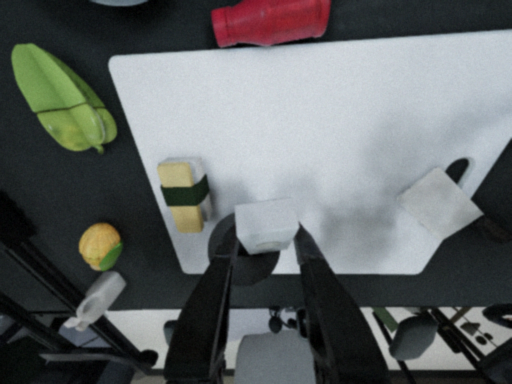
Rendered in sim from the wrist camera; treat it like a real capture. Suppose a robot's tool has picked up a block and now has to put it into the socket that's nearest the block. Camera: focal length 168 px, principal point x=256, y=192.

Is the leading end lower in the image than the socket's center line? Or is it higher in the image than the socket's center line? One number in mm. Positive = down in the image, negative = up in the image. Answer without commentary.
-1.3
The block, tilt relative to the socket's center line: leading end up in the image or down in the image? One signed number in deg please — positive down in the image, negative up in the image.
0
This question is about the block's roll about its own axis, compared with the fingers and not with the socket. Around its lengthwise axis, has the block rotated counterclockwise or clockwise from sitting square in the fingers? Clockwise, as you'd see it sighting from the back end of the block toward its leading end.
Counterclockwise
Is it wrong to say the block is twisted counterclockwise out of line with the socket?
No
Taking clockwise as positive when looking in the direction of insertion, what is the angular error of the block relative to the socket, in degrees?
-7°
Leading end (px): x=266, y=241
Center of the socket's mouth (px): x=243, y=244
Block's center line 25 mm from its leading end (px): x=266, y=234
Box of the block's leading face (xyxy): [246, 228, 287, 254]
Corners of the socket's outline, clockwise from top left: x=225, y=233, x=262, y=233, x=263, y=256, x=223, y=256
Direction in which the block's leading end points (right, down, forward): [0.07, 0.48, 0.88]
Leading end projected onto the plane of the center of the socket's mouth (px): x=266, y=242
